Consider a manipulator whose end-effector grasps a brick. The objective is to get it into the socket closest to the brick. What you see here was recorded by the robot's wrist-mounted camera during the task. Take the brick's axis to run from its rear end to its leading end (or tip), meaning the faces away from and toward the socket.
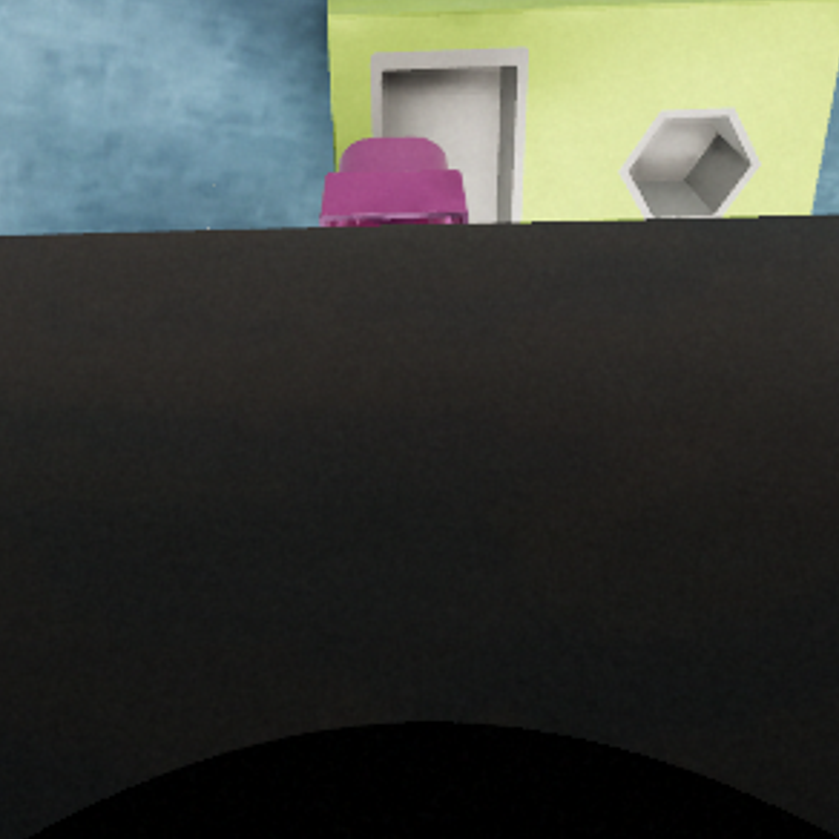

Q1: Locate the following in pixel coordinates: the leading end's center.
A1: (395, 235)
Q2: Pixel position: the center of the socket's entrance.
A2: (448, 180)
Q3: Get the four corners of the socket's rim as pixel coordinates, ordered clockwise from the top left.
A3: (380, 70), (518, 65), (509, 278), (385, 285)
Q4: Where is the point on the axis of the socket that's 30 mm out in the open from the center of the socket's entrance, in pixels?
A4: (465, 235)
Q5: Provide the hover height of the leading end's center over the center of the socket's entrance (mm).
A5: 18
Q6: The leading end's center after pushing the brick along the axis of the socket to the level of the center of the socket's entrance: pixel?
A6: (390, 202)
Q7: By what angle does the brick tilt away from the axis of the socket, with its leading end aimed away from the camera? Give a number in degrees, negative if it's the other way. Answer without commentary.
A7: -2
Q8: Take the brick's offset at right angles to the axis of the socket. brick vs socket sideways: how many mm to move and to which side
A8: 18 mm, right
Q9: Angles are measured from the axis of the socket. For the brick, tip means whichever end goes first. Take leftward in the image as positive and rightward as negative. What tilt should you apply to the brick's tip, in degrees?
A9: 4°
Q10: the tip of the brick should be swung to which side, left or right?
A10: left
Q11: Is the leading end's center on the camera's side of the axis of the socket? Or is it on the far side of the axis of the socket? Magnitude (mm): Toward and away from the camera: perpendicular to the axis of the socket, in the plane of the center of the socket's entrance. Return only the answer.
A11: 3 mm to the far side
